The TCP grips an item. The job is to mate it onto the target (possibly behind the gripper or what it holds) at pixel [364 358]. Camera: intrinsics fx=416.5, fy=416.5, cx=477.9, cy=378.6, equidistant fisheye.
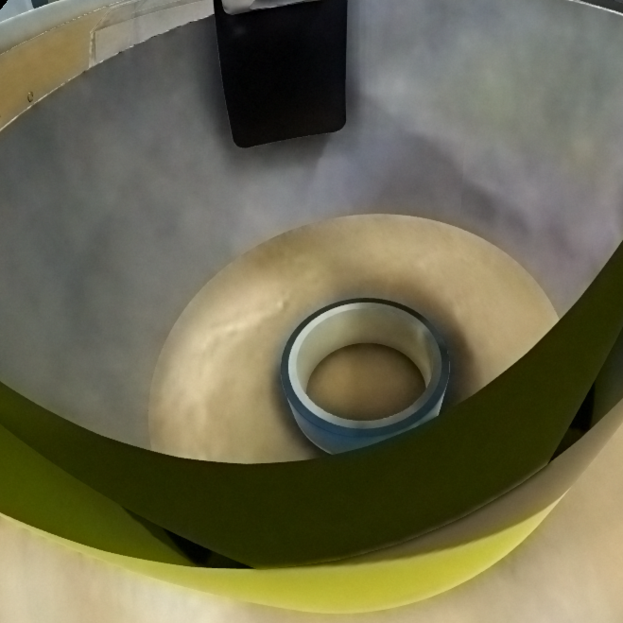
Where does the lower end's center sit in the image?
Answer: [343, 344]

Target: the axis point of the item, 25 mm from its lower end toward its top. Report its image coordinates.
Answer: [312, 225]

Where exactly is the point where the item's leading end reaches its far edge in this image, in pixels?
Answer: [343, 207]

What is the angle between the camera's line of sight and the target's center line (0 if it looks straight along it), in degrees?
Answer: 36

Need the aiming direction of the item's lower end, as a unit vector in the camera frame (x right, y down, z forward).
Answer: [-0.08, 0.55, 0.83]

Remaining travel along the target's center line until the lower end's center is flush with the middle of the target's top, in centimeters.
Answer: 1.1 cm

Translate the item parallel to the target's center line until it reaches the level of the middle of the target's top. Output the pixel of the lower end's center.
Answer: [346, 378]

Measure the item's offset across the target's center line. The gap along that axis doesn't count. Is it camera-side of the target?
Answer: Yes.

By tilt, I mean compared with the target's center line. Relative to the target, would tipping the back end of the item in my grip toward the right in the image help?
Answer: Yes

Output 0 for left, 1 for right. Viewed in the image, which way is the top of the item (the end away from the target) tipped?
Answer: 0
